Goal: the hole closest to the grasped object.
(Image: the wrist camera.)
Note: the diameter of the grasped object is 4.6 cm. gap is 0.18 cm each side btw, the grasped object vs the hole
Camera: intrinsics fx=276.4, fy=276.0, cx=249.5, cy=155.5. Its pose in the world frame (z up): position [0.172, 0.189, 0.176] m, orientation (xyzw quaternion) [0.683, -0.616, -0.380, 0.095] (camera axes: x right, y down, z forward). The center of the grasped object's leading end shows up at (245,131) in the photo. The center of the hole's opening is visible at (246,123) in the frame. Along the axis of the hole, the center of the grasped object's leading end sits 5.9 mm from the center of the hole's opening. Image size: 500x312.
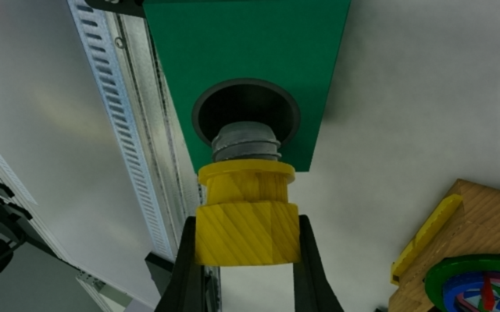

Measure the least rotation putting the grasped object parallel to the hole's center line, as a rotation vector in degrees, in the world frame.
[0, 20, 9]
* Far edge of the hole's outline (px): (245,153)
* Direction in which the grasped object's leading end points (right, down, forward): [-0.02, -0.95, 0.30]
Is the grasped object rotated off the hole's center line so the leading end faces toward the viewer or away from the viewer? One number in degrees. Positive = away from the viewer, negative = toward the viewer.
-22
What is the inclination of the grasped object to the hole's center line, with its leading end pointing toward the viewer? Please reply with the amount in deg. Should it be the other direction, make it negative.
22
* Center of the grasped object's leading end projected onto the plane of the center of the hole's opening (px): (246,123)
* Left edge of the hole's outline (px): (198,123)
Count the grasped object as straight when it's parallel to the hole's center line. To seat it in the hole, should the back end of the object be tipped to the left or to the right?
left
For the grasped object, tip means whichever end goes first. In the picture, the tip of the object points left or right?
left
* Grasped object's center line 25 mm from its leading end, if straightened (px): (245,171)
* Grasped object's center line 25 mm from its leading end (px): (246,179)
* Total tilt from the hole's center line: 22 deg
